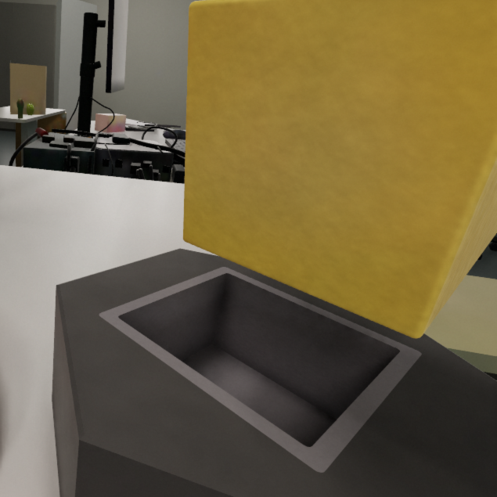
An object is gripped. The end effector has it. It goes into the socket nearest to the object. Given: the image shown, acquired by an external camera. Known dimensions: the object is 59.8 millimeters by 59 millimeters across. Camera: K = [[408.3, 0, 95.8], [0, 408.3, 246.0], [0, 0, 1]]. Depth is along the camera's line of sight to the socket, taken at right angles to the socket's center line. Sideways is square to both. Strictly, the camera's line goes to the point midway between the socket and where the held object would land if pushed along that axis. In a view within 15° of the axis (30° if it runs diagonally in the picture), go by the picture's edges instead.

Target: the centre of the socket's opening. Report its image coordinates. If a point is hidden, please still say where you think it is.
(255, 333)
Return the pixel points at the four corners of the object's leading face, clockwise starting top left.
(181, 241), (285, 183), (496, 234), (418, 343)
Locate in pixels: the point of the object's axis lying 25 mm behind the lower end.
(351, 152)
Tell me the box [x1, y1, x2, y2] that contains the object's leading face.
[181, 183, 496, 343]
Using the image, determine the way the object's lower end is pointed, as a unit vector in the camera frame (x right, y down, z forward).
[0.08, 0.86, 0.50]
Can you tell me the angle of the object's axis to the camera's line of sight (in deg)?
63
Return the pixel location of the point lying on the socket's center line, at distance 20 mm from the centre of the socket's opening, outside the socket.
(269, 278)
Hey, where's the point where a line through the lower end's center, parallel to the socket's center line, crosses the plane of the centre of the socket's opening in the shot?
(298, 343)
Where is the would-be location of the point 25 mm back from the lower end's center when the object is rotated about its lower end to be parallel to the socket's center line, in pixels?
(359, 149)
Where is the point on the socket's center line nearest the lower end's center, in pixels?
(282, 230)
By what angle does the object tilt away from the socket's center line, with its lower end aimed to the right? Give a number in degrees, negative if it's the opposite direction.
+4
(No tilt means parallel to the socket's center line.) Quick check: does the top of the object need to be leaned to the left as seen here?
No.
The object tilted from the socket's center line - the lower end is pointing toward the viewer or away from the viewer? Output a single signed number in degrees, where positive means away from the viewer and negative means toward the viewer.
+11
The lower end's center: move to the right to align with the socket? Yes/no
no
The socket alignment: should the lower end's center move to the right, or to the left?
left
